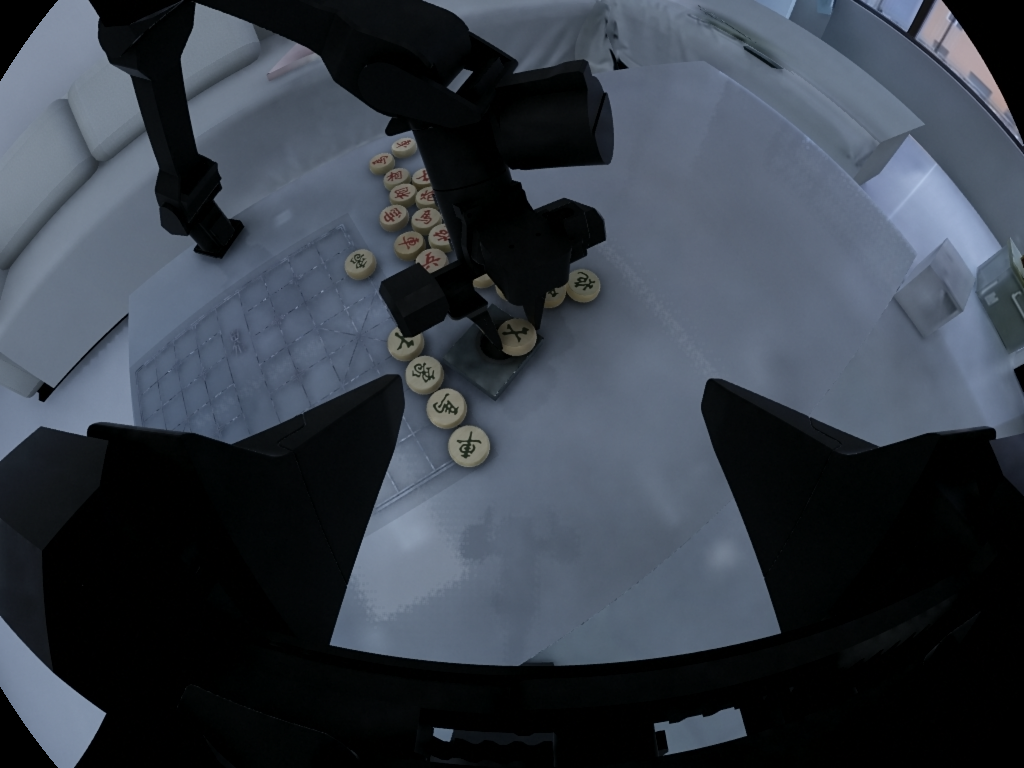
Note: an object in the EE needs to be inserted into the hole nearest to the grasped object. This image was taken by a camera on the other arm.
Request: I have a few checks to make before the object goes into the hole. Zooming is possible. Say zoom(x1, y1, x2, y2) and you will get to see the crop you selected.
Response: zoom(470, 300, 590, 420)
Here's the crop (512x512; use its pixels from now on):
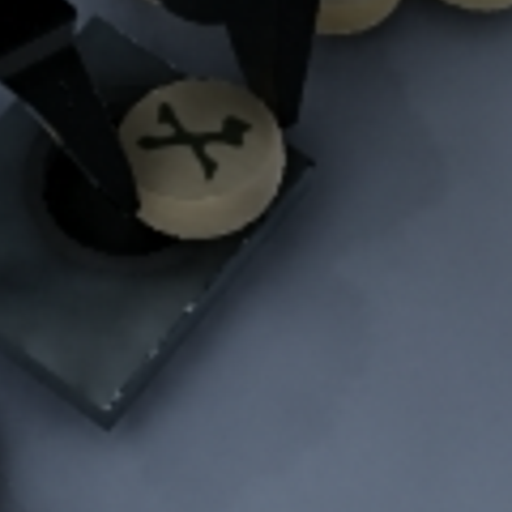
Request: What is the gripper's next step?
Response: Swing the object's tail end 6° to the right and 12° nearer to the camera, pivoting on its bottom. Move the object 16 mm to the left and 3 mm further from the camera. Then slide it straight in.
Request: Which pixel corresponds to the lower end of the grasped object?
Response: [201, 176]
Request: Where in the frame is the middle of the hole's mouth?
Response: [128, 176]
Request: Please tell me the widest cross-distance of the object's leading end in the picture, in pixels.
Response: 160
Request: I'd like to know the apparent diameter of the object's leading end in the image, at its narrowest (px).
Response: 125
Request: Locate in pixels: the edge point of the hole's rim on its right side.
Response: [215, 174]
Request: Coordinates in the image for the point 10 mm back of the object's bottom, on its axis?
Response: [197, 147]
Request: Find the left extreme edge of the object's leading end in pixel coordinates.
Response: [122, 183]
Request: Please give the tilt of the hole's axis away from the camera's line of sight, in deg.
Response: 26
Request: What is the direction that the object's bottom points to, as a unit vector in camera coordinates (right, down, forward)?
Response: [0.11, 0.53, 0.84]
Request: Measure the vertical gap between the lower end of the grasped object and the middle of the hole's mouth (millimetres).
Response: 5
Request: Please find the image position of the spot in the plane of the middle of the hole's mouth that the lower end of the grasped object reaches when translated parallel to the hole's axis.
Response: [201, 185]
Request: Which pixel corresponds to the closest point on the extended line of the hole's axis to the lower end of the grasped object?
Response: [127, 167]
